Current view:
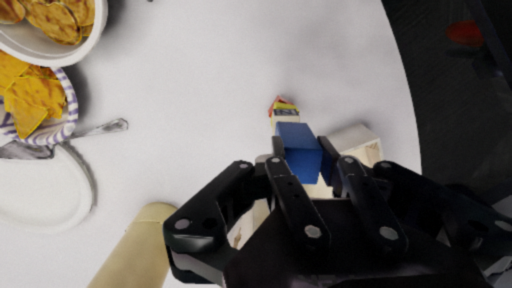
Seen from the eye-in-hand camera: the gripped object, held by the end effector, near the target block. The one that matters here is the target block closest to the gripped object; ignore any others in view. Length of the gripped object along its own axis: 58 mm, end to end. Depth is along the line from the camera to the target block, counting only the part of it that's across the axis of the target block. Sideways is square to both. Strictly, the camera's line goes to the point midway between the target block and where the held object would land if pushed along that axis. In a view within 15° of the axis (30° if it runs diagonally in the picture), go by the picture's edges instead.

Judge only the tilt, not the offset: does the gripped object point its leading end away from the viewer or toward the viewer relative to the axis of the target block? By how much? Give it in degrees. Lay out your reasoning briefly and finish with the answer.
If it were straight, the gripped object would be seen about 24° from end-on
It's seen about 24° from end-on
Its rear end leans 24 - 24 = 0°
Answer: 0 degrees
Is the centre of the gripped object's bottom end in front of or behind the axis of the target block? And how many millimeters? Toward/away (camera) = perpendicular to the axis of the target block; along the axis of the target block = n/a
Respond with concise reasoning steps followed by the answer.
Leading end at [289, 136], target block at [286, 127]
Gap along the axis ≈ 47.3 mm
Pushed straight on, it lands at [284, 120]
Its miss has a component of 7.3 px toward the viewer
Scale that way ≈ 0.81 px/mm
Offset = 7.3 / 0.81 = 9.0 mm
Answer: In front, 9.0 mm
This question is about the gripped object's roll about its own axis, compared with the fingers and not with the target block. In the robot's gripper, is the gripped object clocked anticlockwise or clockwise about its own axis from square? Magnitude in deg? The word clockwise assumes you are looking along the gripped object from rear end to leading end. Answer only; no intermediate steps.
Clockwise, 4 degrees
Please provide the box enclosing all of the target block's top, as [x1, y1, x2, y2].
[273, 115, 300, 139]
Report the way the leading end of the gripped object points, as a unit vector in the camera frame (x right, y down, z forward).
[0.01, -0.41, 0.91]
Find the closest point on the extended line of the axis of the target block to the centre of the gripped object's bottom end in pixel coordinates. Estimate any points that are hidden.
[292, 144]
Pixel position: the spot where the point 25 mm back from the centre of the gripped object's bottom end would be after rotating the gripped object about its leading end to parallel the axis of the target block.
[293, 147]
